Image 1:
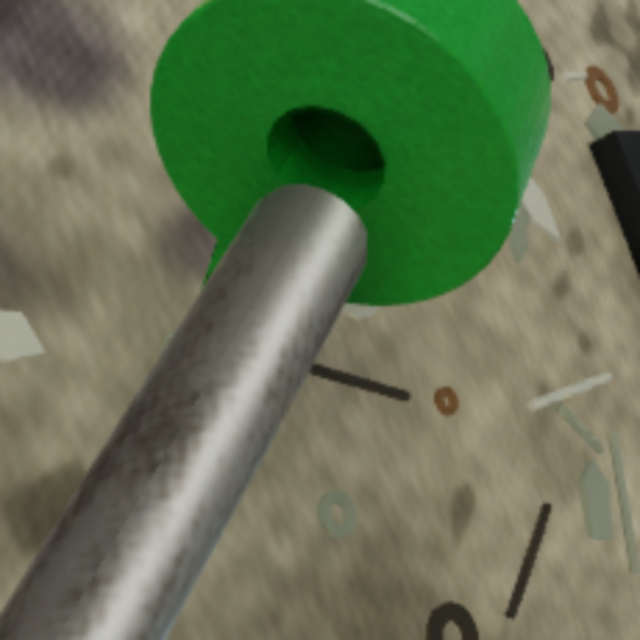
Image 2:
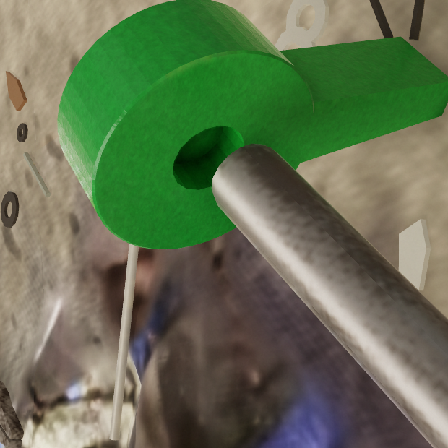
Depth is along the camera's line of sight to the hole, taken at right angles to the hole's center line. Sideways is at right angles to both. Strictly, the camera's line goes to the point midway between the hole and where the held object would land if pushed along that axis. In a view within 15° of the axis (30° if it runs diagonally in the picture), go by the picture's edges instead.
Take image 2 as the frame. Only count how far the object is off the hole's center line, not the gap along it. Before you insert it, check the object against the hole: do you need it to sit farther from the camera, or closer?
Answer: Farther
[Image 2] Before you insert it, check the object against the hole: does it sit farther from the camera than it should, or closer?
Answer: Closer
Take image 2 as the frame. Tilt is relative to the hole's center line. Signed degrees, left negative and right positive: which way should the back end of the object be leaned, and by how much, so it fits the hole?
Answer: -5°
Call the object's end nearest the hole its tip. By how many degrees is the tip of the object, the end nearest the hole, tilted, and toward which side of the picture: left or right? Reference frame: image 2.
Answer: 5° to the left
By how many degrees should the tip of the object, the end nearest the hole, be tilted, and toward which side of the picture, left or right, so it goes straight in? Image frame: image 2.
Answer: 5° to the right
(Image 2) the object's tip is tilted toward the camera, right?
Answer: yes
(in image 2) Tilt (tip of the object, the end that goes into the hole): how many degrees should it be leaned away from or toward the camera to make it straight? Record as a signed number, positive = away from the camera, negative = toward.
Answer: 3°
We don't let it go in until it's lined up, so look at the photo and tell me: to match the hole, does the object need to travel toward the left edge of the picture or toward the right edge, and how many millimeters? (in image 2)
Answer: Toward the left edge, 4.9 mm
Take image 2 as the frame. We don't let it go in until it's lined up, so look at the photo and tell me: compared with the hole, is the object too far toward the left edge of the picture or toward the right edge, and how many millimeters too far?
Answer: Toward the right edge, 4.9 mm
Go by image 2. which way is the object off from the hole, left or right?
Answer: right
